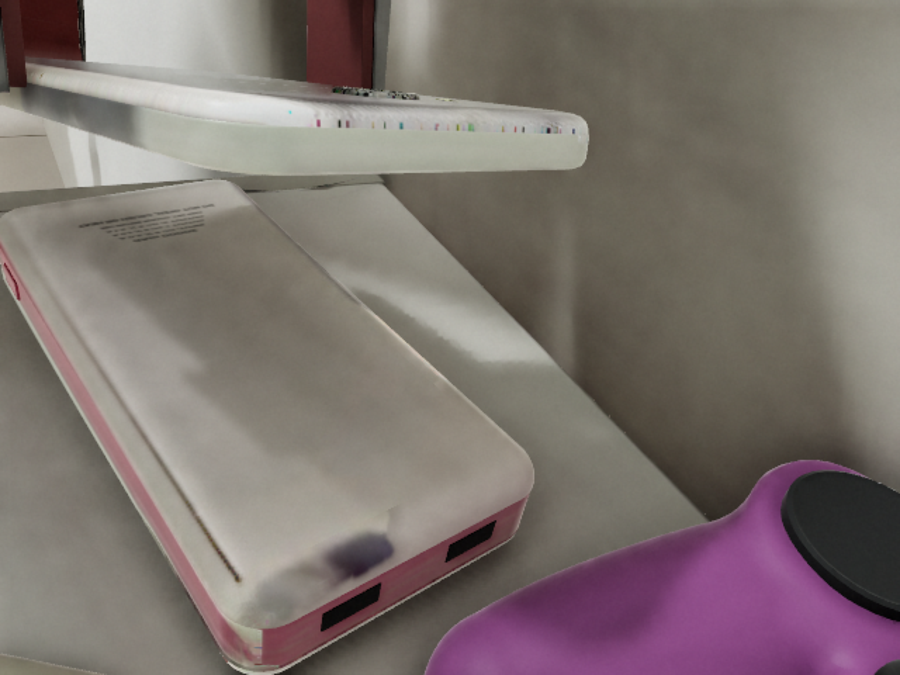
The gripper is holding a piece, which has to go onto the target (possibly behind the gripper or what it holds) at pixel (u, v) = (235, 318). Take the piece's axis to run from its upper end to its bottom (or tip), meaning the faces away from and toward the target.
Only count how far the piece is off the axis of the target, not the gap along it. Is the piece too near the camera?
No
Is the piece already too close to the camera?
No
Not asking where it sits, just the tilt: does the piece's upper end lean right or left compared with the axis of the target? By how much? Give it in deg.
0°
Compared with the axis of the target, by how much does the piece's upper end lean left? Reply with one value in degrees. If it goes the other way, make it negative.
0
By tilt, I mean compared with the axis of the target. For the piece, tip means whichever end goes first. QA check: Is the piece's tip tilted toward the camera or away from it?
The tip is tilted 18° toward the camera.
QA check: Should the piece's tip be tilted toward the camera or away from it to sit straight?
The tip should be tilted 18° away from the camera.
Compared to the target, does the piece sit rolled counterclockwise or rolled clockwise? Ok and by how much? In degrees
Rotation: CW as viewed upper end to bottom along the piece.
Counterclockwise, 2°
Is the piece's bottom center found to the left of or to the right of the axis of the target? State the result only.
Left
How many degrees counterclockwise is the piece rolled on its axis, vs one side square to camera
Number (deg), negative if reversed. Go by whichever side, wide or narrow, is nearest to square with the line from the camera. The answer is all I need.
27
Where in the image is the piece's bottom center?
(221, 122)
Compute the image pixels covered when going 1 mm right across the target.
4.2
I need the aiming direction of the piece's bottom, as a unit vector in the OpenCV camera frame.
[-0.08, 0.94, 0.33]
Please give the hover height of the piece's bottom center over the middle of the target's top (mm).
48.7 mm
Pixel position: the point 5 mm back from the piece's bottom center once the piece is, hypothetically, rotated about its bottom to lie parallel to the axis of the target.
(220, 99)
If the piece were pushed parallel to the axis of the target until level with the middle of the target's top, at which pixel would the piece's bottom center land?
(223, 313)
